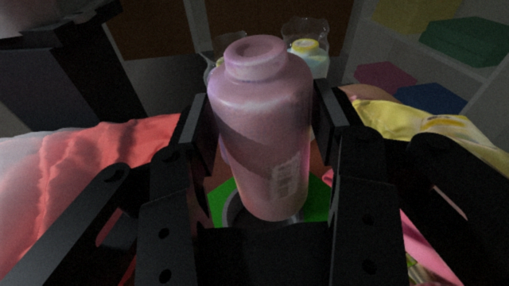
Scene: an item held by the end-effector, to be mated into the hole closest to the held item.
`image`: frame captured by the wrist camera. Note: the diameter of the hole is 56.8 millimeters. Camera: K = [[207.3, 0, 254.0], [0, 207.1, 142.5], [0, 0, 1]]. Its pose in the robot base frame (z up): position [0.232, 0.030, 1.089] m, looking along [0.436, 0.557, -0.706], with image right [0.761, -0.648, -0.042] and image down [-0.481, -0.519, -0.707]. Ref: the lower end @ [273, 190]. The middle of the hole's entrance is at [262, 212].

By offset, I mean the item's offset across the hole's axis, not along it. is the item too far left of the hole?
no

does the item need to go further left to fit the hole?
yes

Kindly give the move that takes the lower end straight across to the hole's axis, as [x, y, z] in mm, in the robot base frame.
[-18.6, -7.0, 0.0]

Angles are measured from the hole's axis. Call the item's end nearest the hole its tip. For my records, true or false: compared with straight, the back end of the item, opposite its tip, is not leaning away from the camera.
True

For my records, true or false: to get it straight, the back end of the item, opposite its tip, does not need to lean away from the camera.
False

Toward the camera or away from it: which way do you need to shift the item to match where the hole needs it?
Toward

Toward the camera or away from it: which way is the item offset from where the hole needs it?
Away

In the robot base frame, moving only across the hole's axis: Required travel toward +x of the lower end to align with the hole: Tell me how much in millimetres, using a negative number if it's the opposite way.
-18.6
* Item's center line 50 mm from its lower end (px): [268, 153]
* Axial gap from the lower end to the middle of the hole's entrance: 4.2 mm
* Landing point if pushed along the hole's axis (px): [273, 193]
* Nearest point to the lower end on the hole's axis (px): [262, 210]
